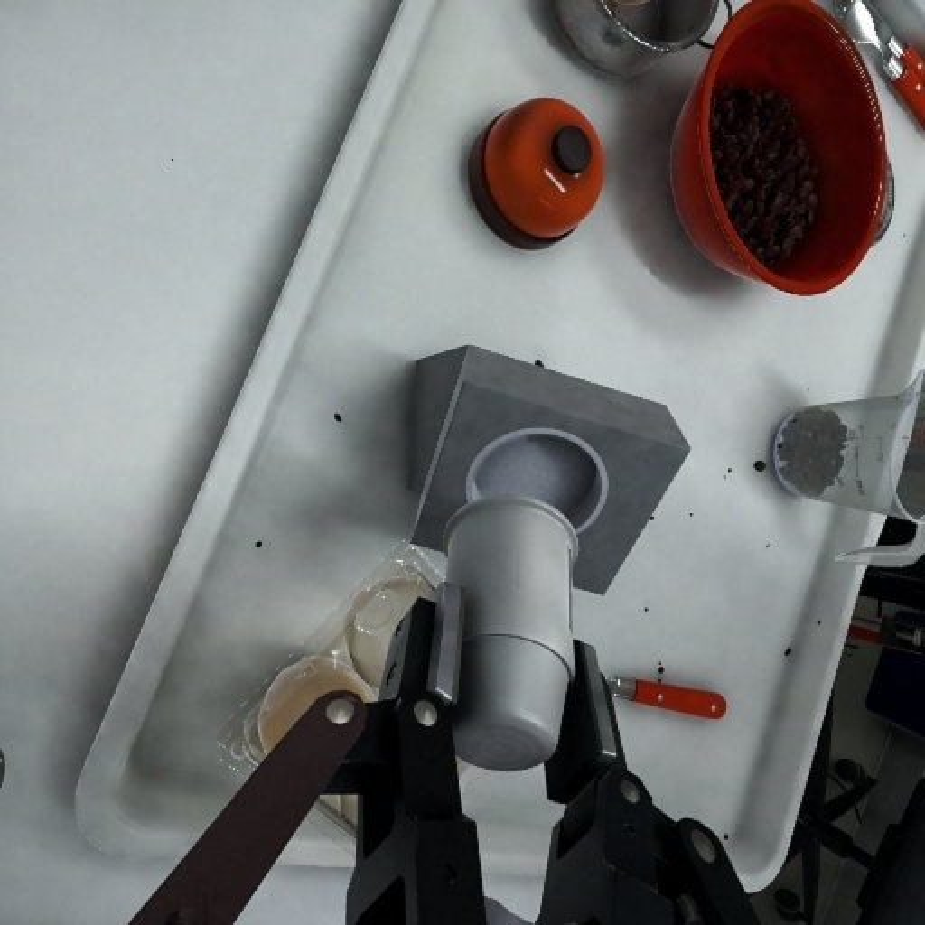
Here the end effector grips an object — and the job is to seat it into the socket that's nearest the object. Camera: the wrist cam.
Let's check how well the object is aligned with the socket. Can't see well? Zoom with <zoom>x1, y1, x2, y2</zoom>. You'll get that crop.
<zoom>280, 320, 770, 810</zoom>
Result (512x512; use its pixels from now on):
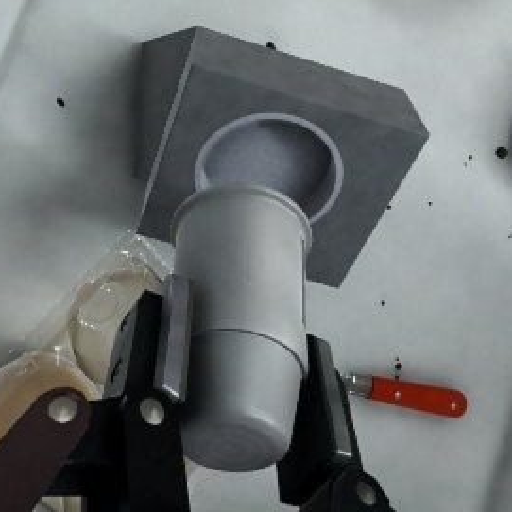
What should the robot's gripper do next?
Tilt the object's back end 3° right and 5° toward the camera, pivoting on its leading end. Shift the object 11 mm right. Then guide it straight in.
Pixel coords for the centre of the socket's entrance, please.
(267, 178)
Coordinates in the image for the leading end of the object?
(240, 234)
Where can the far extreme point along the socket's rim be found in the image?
(270, 231)
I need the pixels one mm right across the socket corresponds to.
2.7
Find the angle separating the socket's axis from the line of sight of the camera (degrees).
34°
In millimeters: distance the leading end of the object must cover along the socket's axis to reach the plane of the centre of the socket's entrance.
33 mm
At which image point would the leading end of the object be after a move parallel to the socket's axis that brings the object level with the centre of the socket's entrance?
(239, 179)
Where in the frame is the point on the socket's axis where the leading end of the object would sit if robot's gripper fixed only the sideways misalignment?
(273, 233)
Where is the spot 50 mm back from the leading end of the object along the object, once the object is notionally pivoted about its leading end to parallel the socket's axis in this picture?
(242, 358)
